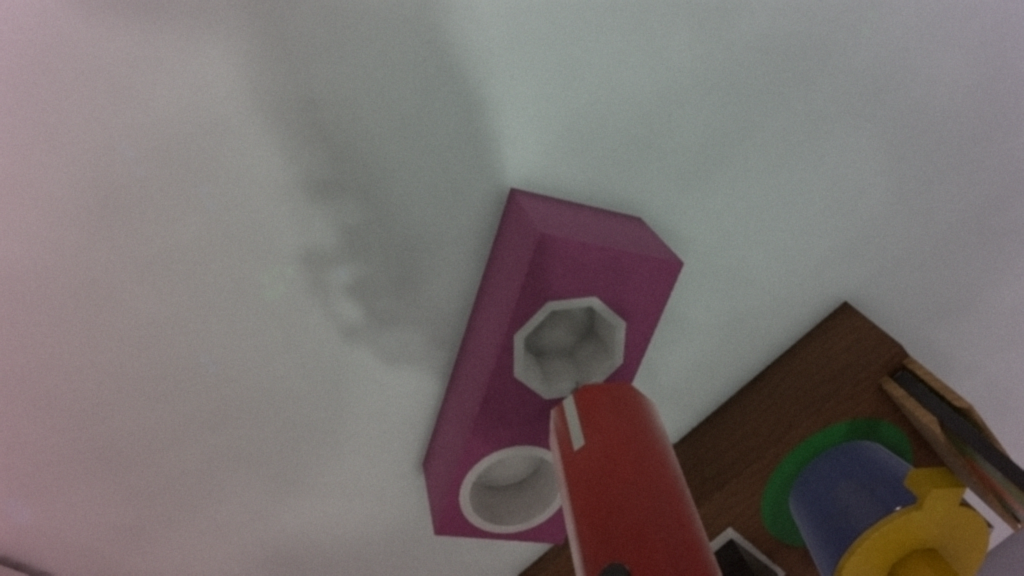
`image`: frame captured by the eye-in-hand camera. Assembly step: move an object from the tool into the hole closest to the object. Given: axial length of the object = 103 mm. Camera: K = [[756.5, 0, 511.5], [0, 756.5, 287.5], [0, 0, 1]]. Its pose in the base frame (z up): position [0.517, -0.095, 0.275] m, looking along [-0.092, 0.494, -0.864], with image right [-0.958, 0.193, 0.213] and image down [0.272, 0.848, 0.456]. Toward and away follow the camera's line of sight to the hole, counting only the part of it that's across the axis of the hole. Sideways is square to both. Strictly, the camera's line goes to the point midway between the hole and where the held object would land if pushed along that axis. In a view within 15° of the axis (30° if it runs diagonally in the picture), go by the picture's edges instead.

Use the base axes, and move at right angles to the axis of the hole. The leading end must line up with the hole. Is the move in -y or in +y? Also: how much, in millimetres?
-y, 3 mm

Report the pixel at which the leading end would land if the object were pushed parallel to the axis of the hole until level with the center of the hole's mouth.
[573, 355]

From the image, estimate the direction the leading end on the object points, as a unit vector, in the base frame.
[-0.13, -0.07, -0.99]

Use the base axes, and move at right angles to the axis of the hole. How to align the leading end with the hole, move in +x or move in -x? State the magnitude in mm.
+x, 1 mm

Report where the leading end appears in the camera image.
[592, 392]

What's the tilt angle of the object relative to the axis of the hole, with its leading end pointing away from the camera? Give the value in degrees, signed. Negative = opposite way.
-2

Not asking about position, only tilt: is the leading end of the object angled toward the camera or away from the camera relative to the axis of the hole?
toward

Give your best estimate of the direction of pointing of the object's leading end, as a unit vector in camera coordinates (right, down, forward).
[-0.10, -0.55, 0.83]

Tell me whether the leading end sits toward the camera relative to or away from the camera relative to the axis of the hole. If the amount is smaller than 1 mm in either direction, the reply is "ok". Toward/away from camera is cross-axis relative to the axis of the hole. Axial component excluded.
away

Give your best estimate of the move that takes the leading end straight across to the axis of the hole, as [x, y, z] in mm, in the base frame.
[0.9, -2.9, 0.0]

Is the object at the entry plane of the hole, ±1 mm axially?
no

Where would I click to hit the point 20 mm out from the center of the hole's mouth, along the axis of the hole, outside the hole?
[586, 380]

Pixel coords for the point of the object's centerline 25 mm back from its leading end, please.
[608, 444]

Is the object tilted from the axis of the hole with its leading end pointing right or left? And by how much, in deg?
right, 8°

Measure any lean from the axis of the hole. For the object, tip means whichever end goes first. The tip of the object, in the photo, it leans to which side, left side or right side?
right
